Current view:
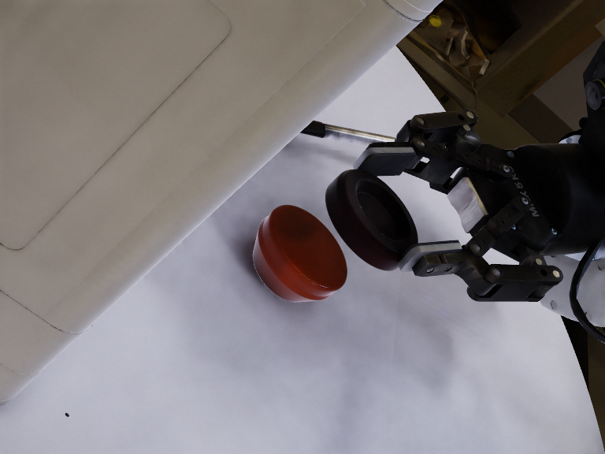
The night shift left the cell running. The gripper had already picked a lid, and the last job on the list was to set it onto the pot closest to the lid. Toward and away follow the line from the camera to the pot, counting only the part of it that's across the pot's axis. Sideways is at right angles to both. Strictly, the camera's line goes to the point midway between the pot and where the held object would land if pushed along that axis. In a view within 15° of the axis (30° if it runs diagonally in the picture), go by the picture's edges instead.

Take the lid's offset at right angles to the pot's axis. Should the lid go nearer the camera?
No

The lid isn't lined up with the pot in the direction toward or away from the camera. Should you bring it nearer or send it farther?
Farther
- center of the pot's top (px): x=310, y=245
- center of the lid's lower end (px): x=363, y=226
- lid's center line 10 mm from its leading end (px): x=375, y=217
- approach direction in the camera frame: [-0.65, 0.56, 0.50]
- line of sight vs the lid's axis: 63°
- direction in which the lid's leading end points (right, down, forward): [-0.67, 0.55, 0.50]
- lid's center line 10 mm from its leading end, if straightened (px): x=374, y=216
